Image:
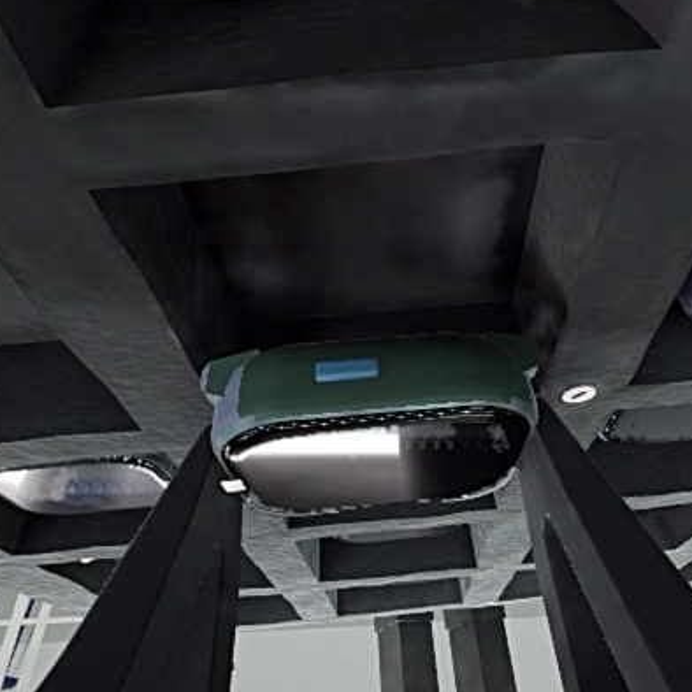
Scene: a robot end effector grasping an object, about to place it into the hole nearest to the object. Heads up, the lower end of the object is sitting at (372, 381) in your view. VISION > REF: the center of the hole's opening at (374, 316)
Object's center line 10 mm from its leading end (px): (377, 442)
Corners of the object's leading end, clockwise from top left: (234, 339), (503, 318), (477, 413), (269, 431)
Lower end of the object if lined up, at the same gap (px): (375, 326)
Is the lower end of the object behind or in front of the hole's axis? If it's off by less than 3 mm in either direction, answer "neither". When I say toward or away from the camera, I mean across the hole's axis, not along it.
Behind
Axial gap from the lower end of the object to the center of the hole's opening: 1.8 mm
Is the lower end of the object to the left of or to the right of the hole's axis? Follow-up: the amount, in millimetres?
1.0 mm left
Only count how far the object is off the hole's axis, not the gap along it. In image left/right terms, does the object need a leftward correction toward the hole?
No
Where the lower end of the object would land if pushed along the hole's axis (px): (372, 371)
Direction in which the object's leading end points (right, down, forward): [-0.08, -0.72, 0.69]
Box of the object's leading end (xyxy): [234, 318, 503, 431]
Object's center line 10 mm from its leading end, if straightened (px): (376, 442)
